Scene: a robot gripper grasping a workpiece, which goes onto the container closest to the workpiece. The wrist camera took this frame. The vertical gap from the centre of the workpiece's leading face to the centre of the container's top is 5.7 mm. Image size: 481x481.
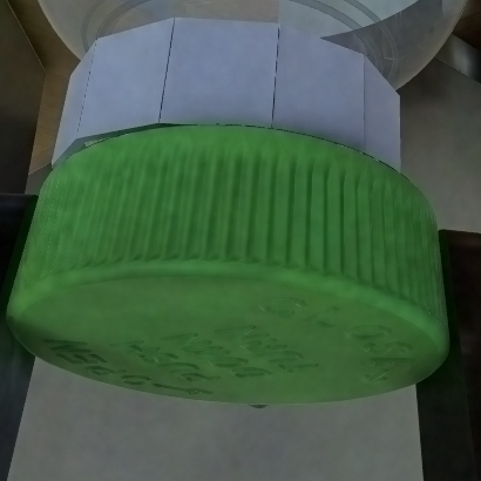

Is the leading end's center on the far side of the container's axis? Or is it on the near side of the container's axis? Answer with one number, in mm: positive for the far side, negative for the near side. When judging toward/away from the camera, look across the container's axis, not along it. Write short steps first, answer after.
Leading end at (238, 231), container at (226, 193)
Gap along the axis ≈ 5.7 mm
Pushed straight on, it lands at (241, 195)
Its miss has a component of 1.3 px to the far side
Scale that way ≈ 1.98 px/mm
Offset = 1.3 / 1.98 = 0.7 mm
So: 0.7
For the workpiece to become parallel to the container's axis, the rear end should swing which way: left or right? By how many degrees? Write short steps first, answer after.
Leading end at (238, 231)
10 mm back along its center line: (232, 295)
If it were straight, that would be at (232, 298)
The difference has a component of 0.3 px right
At about 6.9 px/mm, that's 0.3 / 6.9 = 0.0 mm
Its rear end leans asin(0.0 / 10) = 0° that way
So: 0°
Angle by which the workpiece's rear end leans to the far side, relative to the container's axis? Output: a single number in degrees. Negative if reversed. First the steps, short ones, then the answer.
If it were straight, the workpiece would be seen about 75° from end-on
It's seen about 65° from end-on
Its rear end leans 75 - 65 = 10° to the near side, so its leading end points to the far side
So: -10
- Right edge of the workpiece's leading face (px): (429, 247)
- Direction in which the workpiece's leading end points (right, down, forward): [0.05, -0.81, 0.58]
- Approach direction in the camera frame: [0.07, -0.90, 0.43]
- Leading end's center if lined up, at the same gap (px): (223, 229)
